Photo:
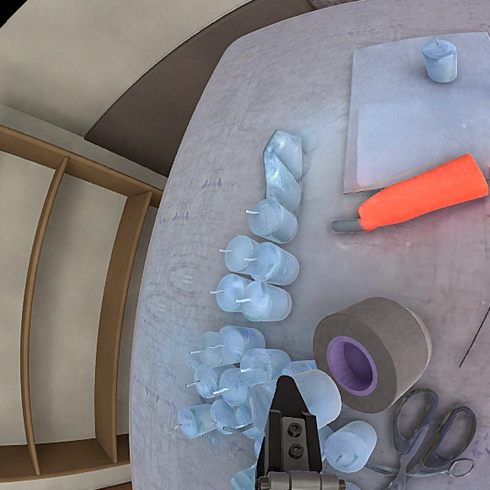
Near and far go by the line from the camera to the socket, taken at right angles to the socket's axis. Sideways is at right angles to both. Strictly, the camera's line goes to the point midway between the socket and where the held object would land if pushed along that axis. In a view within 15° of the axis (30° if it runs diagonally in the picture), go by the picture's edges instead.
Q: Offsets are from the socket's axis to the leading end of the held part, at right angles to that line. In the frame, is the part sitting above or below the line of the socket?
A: Below

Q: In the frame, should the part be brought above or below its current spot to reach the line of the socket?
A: Above

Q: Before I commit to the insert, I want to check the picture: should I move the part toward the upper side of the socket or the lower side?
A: Move it toward the upper side in the picture.

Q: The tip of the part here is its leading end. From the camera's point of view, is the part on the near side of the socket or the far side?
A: The far side.

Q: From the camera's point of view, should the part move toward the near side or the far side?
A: Toward the near side.

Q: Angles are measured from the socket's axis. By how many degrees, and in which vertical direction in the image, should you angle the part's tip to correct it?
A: 8° up

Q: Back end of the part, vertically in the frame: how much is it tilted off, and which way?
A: 8°, up
